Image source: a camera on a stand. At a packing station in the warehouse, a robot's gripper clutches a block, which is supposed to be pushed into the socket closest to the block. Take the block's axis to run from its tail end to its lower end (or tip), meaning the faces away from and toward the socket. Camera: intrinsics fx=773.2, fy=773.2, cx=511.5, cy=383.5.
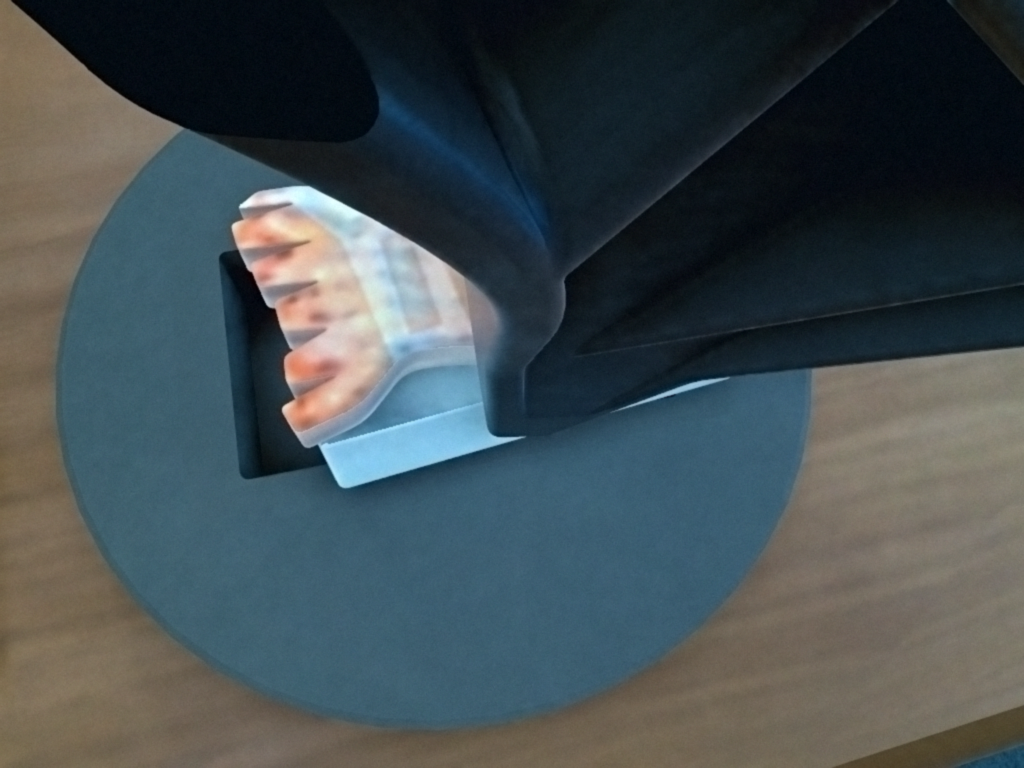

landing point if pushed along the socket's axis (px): (511, 339)
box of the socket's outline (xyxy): [218, 189, 679, 481]
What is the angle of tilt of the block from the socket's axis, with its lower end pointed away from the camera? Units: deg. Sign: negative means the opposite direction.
-1
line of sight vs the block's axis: 27 degrees
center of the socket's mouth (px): (444, 322)
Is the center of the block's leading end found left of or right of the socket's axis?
right
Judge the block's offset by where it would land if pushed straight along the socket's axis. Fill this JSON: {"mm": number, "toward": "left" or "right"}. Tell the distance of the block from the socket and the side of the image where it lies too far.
{"mm": 11.6, "toward": "right"}
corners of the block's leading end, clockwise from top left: (290, 291), (652, 205), (733, 379), (340, 492)
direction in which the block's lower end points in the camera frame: [-0.07, 0.39, 0.92]
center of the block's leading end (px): (511, 335)
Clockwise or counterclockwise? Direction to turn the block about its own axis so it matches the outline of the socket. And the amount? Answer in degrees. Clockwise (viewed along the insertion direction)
clockwise, 5 degrees
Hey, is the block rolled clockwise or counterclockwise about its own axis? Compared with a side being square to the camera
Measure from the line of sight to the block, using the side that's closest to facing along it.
counterclockwise
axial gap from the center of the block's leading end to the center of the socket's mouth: 1.8 mm
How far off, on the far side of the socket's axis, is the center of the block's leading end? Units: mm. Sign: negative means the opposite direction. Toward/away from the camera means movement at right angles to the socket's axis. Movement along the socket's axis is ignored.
-3.0
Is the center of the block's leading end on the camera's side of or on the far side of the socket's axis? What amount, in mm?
camera's side, 3.0 mm
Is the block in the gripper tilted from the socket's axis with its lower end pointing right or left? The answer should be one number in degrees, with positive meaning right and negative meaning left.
-1
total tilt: 2 degrees
